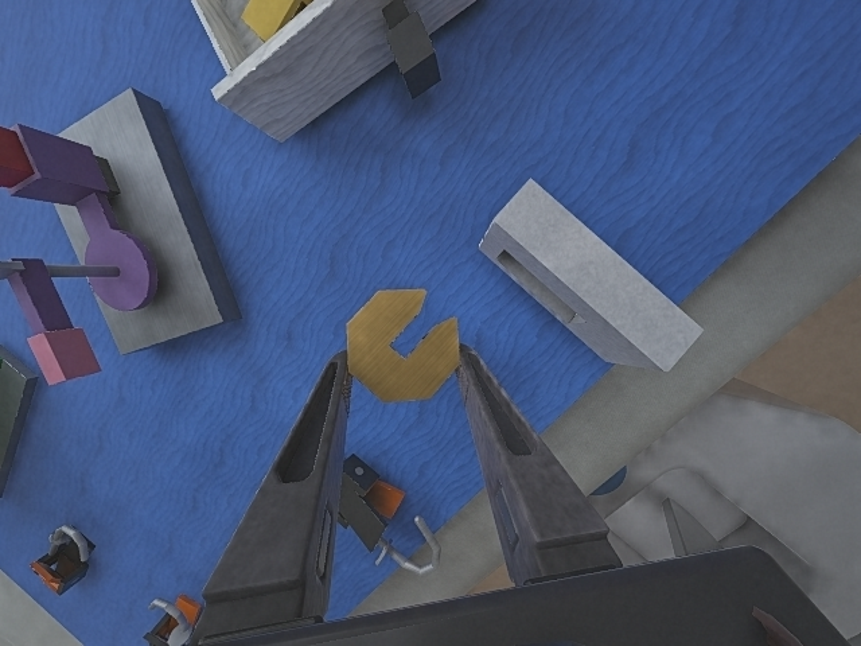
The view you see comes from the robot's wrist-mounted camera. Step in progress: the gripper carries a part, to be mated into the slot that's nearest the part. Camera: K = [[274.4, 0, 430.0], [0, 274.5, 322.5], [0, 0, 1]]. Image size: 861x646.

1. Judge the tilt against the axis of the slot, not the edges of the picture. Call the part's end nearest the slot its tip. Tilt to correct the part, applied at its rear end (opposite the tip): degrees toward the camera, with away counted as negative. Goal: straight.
-6°
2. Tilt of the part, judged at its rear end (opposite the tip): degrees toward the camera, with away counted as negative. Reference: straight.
6°
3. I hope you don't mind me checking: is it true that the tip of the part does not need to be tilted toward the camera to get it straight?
No
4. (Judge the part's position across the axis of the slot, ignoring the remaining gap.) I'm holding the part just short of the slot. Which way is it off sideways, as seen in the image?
Left.
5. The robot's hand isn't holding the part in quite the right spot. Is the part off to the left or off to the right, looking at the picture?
It's off to the left.
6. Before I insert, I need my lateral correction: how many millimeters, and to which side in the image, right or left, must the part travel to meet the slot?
27.0 mm, right
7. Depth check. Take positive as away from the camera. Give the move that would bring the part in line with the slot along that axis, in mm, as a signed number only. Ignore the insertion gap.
+3.4
